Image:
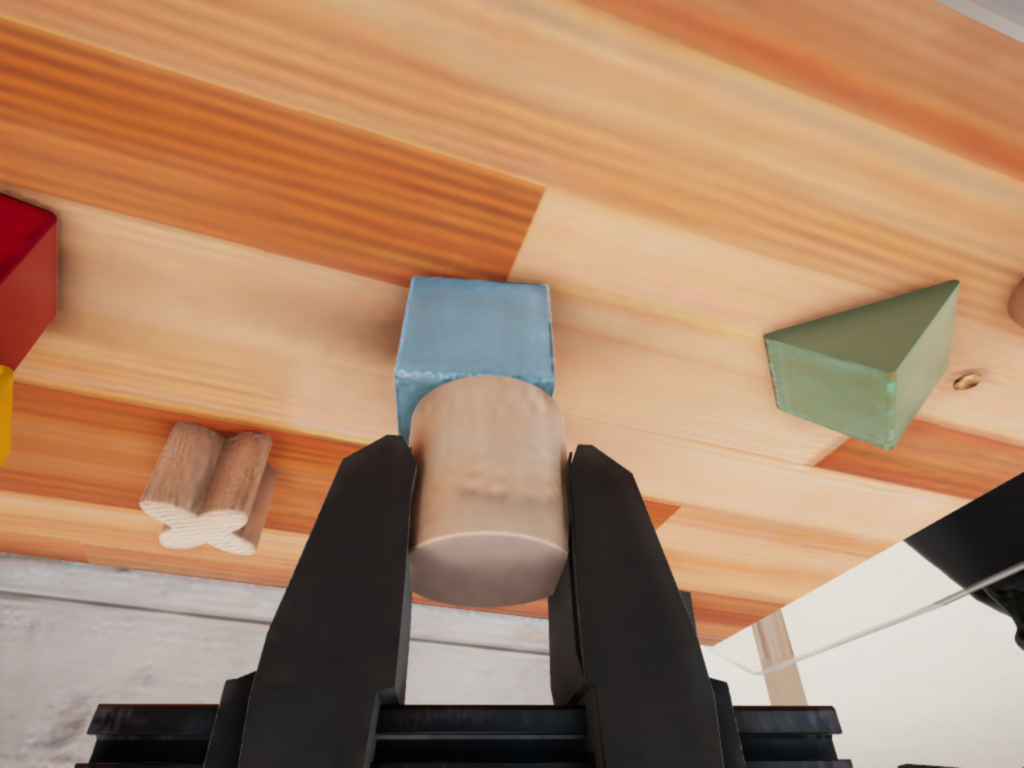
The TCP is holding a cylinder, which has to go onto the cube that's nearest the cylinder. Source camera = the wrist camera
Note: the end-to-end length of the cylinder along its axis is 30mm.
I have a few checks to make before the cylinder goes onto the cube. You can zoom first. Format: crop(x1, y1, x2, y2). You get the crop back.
crop(310, 380, 620, 690)
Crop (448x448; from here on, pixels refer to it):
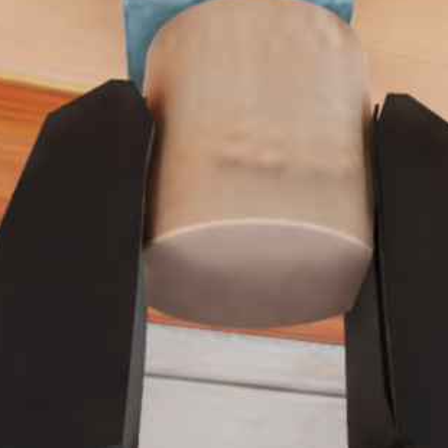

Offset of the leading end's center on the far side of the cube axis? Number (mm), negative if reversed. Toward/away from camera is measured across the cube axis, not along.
-3

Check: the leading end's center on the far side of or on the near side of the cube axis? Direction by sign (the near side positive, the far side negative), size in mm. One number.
+3

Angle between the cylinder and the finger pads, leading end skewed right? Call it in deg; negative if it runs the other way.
0

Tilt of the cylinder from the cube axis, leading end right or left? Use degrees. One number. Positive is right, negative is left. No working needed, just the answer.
-1

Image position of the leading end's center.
[257, 62]

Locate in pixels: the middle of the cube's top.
[233, 70]

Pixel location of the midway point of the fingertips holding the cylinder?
[255, 140]

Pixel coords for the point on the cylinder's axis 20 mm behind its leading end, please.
[255, 197]

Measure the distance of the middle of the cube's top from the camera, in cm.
11.9 cm

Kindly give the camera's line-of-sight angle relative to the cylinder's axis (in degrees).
53

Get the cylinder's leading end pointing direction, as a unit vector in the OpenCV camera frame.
[-0.02, -0.76, 0.65]

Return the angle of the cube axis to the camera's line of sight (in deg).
53

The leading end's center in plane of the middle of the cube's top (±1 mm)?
yes

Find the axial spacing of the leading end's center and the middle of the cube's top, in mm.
0

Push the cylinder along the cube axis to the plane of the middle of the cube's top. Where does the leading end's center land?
[257, 59]
